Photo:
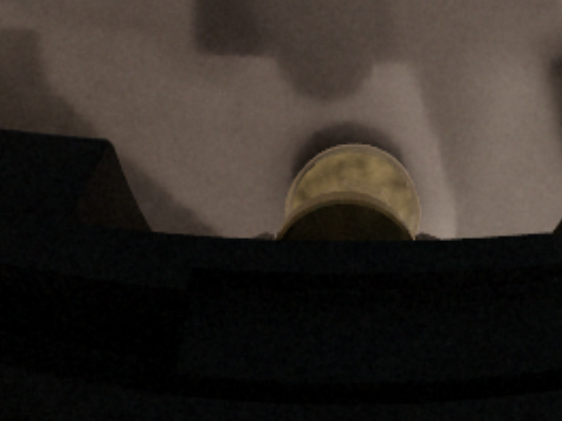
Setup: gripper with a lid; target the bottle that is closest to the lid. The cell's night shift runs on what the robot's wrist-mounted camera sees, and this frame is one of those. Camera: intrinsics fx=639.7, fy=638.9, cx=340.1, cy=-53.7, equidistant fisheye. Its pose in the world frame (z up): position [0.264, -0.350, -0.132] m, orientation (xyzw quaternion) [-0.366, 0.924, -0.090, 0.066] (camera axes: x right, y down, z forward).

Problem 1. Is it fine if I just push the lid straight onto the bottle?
Not yet. Tilt the lid's tail end 4° to the left and 3° toward the top of the picture, pivoting on its leading end. Then slide it straight on.

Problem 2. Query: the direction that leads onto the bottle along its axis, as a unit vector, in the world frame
[0.00, 0.00, -1.00]

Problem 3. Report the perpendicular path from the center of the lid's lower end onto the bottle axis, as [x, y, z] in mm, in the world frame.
[-0.4, 0.3, 0.0]

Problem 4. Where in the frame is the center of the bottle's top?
[349, 230]

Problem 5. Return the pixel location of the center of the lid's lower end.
[343, 257]

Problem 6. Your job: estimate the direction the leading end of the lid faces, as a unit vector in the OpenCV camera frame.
[-0.01, 0.16, 0.99]

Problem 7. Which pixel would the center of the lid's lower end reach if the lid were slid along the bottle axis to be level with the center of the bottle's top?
[349, 228]

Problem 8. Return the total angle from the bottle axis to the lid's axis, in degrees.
5°
